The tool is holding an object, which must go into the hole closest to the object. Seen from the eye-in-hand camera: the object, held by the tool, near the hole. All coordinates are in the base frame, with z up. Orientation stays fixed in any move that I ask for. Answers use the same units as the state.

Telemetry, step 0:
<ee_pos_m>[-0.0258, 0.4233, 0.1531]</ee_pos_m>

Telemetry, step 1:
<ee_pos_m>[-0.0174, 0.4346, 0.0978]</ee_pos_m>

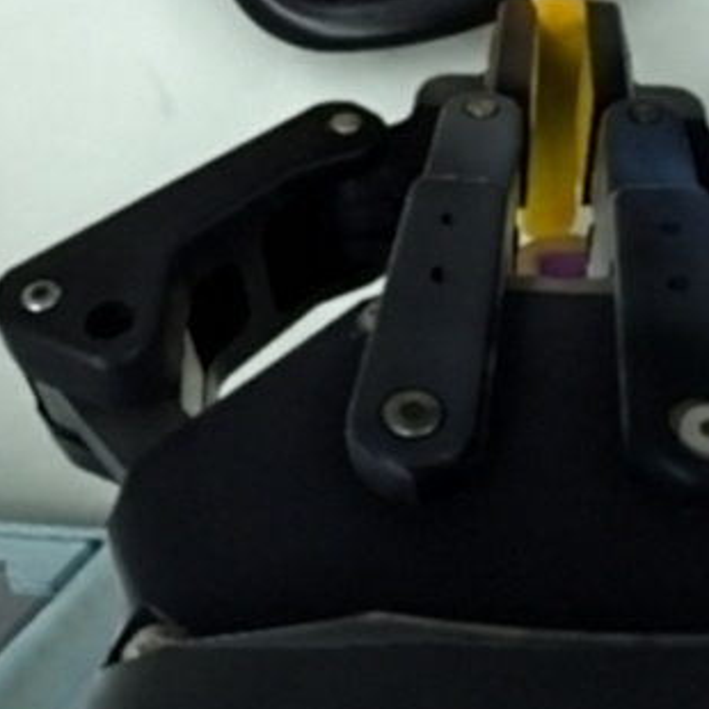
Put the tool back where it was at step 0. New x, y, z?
[-0.0258, 0.4233, 0.1531]
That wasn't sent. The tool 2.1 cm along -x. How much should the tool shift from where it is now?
[-0.0210, 0.0000, 0.0000]
